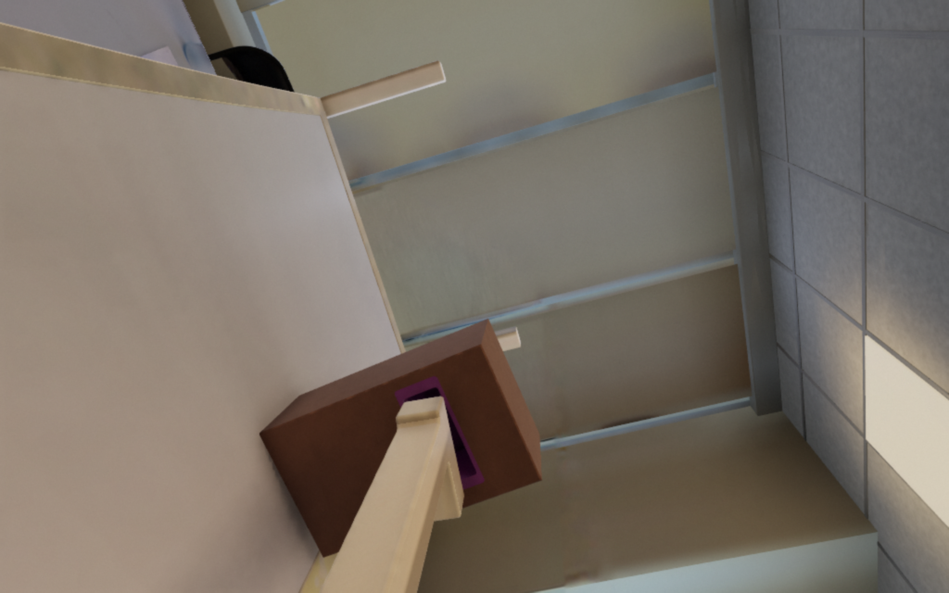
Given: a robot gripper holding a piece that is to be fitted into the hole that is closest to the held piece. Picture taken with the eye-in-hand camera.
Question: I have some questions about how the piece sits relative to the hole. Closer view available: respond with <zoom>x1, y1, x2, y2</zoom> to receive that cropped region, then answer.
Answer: <zoom>250, 213, 630, 593</zoom>
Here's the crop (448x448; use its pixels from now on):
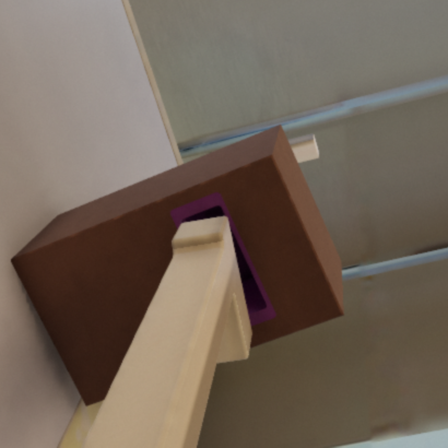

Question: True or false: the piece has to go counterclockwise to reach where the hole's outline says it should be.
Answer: True.

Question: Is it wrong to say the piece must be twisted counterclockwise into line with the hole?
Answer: No

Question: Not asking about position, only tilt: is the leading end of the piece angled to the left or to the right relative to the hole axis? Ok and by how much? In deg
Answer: 1° left

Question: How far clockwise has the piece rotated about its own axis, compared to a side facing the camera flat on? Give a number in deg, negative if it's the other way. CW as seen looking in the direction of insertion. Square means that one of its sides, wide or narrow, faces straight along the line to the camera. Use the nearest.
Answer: -27

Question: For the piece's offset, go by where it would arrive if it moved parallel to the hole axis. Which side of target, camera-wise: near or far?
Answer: Near.

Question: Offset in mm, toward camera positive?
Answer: 7 mm

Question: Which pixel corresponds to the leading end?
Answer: [217, 278]

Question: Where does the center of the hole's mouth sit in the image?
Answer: [223, 264]

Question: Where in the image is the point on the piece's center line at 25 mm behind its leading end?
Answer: [205, 316]

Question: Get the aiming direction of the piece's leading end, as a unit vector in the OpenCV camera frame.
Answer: [0.07, -0.19, 0.98]

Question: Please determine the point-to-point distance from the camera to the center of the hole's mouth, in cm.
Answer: 25.7 cm

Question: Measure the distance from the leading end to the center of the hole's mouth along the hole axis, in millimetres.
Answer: 24

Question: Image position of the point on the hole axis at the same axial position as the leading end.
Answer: [212, 296]

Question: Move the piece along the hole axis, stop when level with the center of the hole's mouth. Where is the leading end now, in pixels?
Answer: [227, 248]

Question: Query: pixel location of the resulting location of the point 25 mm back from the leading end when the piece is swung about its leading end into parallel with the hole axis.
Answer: [203, 316]
